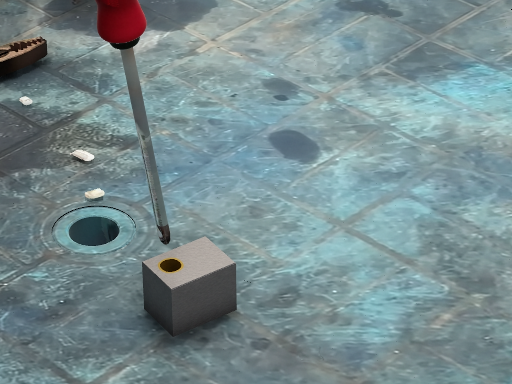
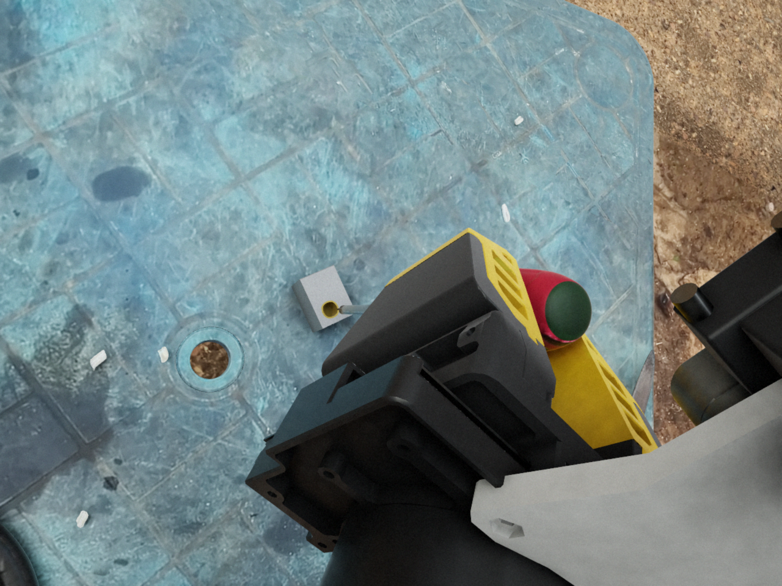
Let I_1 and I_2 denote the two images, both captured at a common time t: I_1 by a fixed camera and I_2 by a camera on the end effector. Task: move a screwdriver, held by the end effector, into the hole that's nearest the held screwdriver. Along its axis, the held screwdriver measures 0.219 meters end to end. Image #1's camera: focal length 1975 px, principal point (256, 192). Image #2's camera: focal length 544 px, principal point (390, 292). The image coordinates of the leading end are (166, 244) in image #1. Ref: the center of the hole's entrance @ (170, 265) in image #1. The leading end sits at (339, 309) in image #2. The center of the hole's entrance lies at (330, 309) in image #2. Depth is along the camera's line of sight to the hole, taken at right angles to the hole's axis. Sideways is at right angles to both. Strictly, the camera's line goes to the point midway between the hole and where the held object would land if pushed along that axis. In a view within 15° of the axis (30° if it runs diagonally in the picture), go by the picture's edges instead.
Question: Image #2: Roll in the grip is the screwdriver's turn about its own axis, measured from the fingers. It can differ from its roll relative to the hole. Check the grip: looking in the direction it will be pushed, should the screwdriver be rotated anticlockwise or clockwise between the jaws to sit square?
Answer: It should be rotated anticlockwise between the jaws.
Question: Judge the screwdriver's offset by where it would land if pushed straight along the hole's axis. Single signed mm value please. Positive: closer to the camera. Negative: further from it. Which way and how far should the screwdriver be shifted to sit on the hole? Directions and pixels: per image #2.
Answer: 1.2
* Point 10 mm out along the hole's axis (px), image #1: (170, 249)
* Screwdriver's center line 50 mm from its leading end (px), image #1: (149, 163)
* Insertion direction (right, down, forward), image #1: [0.00, 0.82, 0.58]
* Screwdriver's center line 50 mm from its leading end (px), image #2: (366, 309)
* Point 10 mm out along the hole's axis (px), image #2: (334, 307)
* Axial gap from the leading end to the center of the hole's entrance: 14.9 mm
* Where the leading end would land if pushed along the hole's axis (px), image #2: (333, 312)
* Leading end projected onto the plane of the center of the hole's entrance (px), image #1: (167, 268)
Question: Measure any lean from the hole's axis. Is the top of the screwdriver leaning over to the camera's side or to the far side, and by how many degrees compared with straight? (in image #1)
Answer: To the camera's side, 3 degrees.
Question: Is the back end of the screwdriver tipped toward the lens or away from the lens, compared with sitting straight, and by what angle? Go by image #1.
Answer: Toward the lens, 3°
